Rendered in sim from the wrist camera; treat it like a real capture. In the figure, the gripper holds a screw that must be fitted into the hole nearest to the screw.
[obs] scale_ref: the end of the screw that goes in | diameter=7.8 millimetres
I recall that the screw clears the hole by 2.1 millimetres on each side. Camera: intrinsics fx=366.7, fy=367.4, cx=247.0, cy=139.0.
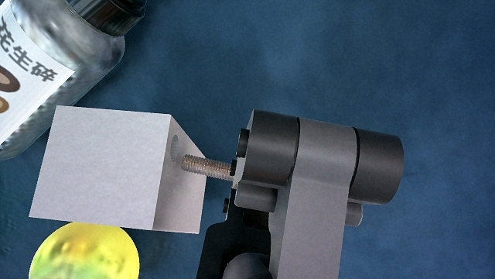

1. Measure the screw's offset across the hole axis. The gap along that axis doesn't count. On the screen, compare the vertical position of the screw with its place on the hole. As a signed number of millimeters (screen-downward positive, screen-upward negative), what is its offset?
+5.7 mm
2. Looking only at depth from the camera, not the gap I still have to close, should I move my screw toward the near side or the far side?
Toward the near side.
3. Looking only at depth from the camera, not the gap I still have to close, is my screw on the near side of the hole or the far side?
It's on the far side.
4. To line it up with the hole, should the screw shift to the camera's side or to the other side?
the camera's side
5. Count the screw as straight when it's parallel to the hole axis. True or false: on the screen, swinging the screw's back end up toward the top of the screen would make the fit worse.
False
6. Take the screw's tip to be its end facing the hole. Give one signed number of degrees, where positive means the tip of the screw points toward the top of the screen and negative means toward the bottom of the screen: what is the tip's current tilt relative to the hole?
7
